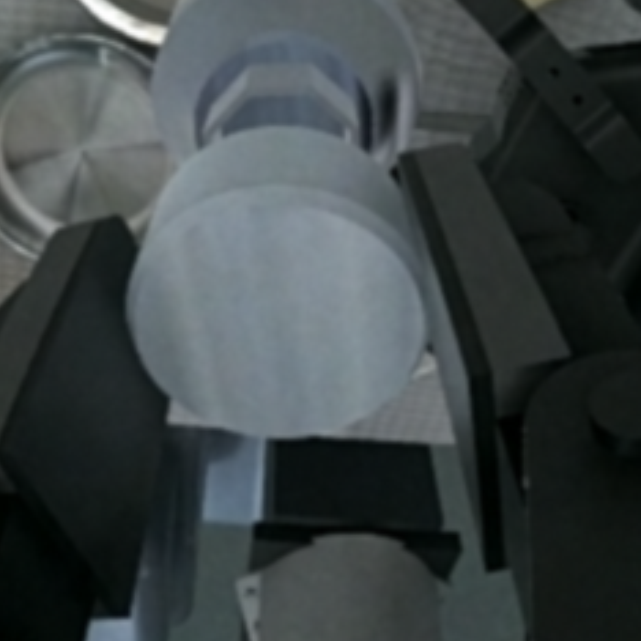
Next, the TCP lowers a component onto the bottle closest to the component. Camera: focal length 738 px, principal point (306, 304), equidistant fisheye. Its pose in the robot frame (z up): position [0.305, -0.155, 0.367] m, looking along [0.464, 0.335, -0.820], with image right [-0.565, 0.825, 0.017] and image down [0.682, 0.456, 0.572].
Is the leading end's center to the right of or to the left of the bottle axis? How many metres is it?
0.000 m

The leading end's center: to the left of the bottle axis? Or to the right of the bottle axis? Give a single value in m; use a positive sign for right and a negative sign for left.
0.000

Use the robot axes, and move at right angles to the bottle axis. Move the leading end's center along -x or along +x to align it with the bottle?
+x

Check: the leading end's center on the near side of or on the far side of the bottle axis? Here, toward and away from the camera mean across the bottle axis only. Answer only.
Near side

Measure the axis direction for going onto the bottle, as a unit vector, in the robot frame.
[0.00, 0.00, -1.00]

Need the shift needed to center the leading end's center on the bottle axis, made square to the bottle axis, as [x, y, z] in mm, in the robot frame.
[2.1, 0.9, 0.0]

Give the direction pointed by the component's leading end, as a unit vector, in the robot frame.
[0.00, 0.02, -1.00]

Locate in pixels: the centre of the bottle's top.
(282, 160)

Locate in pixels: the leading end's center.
(282, 250)

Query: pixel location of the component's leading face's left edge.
(151, 246)

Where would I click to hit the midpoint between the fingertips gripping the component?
(275, 289)

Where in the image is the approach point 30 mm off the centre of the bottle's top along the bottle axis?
(279, 260)

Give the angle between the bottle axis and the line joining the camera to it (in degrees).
24 deg

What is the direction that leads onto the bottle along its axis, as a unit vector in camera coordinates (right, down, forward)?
[-0.02, -0.57, 0.82]

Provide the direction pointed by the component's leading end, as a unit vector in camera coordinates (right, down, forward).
[0.00, -0.56, 0.83]

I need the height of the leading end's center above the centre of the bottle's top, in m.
0.031 m

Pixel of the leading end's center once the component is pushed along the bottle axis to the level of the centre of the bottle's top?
(284, 147)

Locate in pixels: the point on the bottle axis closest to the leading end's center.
(279, 266)

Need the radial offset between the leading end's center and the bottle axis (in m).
0.002 m
